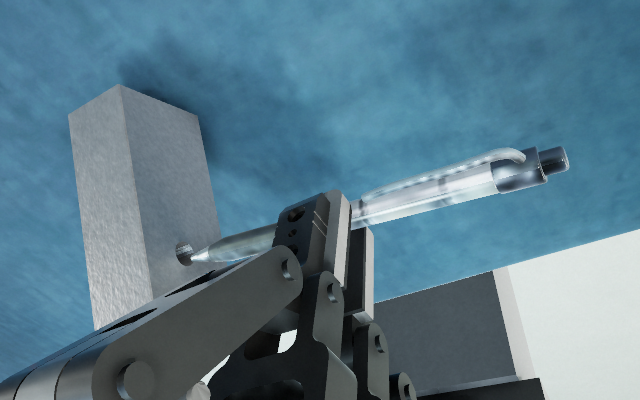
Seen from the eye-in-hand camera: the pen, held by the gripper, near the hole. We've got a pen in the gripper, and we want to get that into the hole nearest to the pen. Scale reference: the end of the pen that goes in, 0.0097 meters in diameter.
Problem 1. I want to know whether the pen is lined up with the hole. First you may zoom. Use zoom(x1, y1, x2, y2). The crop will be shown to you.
zoom(140, 230, 240, 330)
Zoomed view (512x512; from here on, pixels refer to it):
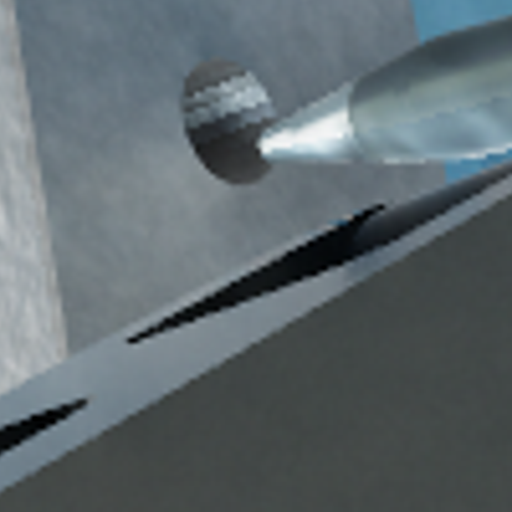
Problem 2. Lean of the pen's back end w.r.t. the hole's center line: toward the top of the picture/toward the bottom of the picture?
down
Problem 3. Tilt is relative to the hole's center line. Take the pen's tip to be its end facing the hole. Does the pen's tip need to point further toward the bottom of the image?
Yes
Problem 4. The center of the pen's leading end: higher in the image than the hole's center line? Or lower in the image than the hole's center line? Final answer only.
lower
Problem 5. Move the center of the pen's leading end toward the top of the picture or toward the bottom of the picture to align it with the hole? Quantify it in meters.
up, 0.0030 m
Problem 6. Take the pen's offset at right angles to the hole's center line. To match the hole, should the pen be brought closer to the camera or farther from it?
Closer
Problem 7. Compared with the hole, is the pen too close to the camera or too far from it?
Too far
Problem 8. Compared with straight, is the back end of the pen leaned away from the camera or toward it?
Toward the camera
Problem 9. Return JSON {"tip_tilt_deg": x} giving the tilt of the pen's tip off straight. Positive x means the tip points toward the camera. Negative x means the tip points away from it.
{"tip_tilt_deg": -8}
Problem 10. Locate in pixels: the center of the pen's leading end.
(272, 145)
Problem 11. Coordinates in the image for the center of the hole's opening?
(230, 121)
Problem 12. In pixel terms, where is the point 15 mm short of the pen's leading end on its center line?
(405, 109)
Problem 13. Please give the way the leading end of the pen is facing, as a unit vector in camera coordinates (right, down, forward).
[-0.82, 0.25, 0.52]
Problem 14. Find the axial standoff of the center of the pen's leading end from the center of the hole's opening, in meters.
0.0013 m
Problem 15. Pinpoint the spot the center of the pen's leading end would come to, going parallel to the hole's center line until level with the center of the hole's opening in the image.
(260, 150)
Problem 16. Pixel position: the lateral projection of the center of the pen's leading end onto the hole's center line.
(242, 116)
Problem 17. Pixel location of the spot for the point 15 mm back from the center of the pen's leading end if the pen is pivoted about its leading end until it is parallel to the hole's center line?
(417, 91)
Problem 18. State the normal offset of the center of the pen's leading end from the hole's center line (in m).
0.0037 m
